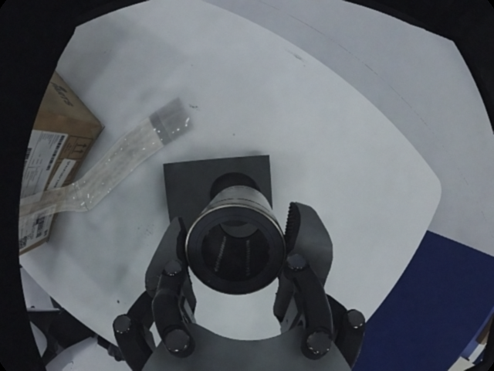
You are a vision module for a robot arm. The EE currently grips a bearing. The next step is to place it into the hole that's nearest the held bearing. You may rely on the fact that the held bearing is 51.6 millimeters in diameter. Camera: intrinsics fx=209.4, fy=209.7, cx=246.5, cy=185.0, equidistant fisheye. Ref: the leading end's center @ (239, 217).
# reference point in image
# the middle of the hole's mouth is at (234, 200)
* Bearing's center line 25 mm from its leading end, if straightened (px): (241, 226)
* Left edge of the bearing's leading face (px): (208, 216)
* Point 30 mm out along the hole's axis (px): (234, 205)
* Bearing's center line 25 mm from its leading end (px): (238, 226)
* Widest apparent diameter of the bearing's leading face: 63 px
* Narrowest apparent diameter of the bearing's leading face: 60 px
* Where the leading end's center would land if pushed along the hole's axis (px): (238, 205)
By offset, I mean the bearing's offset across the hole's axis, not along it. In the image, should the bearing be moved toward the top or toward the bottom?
Top
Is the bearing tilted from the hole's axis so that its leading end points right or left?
Right
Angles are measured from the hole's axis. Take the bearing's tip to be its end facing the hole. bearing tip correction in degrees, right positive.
-4
